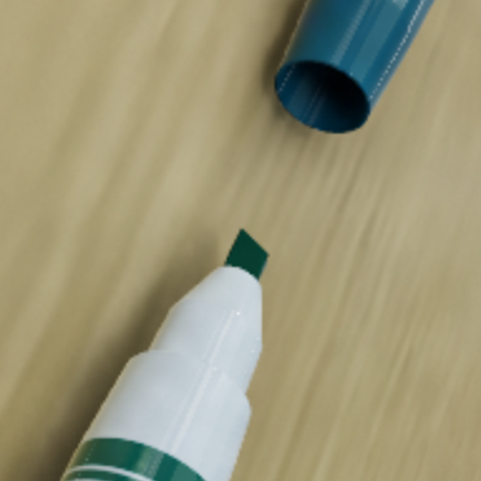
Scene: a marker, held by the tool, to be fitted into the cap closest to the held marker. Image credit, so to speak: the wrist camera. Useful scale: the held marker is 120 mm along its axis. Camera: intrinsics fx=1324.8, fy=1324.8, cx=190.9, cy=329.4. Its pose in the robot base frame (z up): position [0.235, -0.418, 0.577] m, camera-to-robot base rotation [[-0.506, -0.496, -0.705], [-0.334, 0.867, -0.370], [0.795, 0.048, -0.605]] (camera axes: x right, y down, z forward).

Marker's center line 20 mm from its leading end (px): (193, 359)

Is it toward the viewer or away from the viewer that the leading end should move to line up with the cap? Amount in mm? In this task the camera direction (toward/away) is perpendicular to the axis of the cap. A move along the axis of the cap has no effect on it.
0.6 mm away

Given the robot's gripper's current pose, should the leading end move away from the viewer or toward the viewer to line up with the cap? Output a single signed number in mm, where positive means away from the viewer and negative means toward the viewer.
+0.6

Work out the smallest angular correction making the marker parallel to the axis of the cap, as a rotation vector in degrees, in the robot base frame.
[-4, 1, 2]
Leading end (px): (249, 236)
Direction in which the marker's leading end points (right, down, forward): [0.35, -0.76, 0.55]

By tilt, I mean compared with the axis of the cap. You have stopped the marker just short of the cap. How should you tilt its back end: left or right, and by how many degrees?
Left, 2°

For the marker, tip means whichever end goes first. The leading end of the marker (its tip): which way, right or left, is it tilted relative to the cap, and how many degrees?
Left, 2°
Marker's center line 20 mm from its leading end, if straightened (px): (186, 363)
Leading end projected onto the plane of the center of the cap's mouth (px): (321, 94)
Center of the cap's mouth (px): (321, 97)

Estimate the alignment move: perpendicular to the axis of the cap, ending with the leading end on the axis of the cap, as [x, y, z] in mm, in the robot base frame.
[-0.5, 0.1, -0.3]

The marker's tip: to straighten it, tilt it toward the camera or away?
Toward, by 5°.

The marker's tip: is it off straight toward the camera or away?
Away, by 5°.
